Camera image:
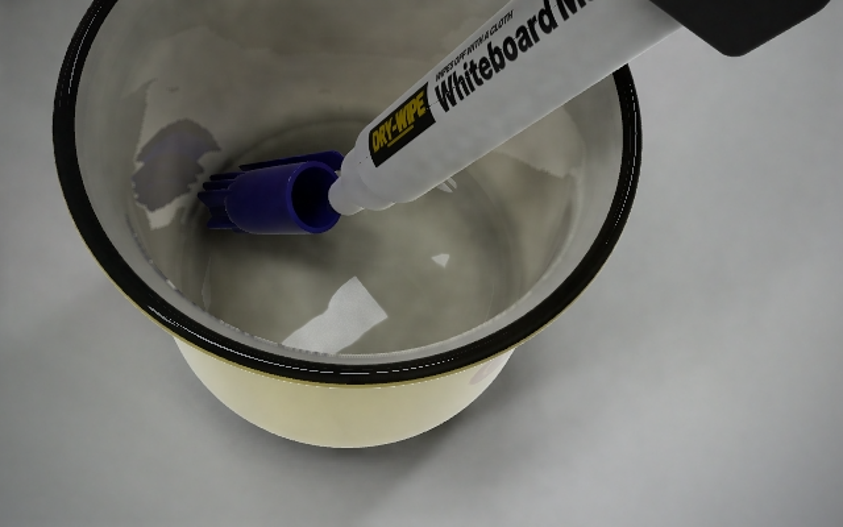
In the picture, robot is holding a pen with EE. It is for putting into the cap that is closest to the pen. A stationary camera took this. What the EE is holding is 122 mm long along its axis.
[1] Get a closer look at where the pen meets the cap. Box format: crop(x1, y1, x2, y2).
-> crop(200, 50, 460, 310)
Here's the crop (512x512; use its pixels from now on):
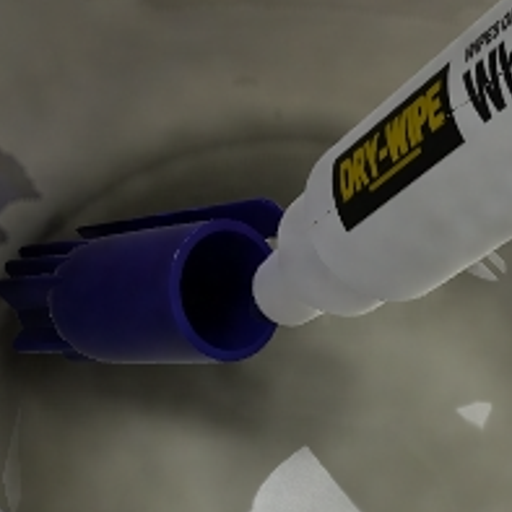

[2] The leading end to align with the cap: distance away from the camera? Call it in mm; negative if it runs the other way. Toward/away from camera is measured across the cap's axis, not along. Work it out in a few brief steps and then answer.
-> Leading end at (257, 313), cap at (229, 290)
Gap along the axis ≈ 11.5 mm
Pushed straight in, it lands at (190, 317)
Its miss has a component of 41.0 px toward the camera
Scale that way ≈ 7.47 px/mm
Offset = 41.0 / 7.47 = 5.5 mm
=> 5.5

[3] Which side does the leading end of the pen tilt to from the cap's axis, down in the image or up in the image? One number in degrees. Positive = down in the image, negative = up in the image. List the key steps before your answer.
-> Leading end at (257, 313)
30 mm back along its center line: (390, 213)
If it were straight, that would be at (465, 299)
The difference has a component of 91.4 px up in the image
At about 11.38 px/mm, that's 91.4 / 11.38 = 8.0 mm
Its tail end leans asin(8.0 / 30) = 15° that way, so its leading end points down in the image
=> 15

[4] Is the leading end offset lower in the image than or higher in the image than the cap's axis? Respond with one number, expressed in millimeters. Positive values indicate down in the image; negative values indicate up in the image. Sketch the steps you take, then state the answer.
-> Leading end at (257, 313), cap at (229, 290)
Gap along the axis ≈ 11.5 mm
Pushed straight in, it lands at (190, 317)
Its miss has a component of 24.2 px down in the image
Scale that way ≈ 9.26 px/mm
Offset = 24.2 / 9.26 = 2.6 mm
=> 2.6

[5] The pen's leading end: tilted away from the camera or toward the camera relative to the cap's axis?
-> Away

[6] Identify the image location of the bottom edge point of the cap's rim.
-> (234, 350)

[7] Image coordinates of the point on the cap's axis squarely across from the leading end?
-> (296, 285)

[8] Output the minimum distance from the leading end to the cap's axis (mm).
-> 6.1
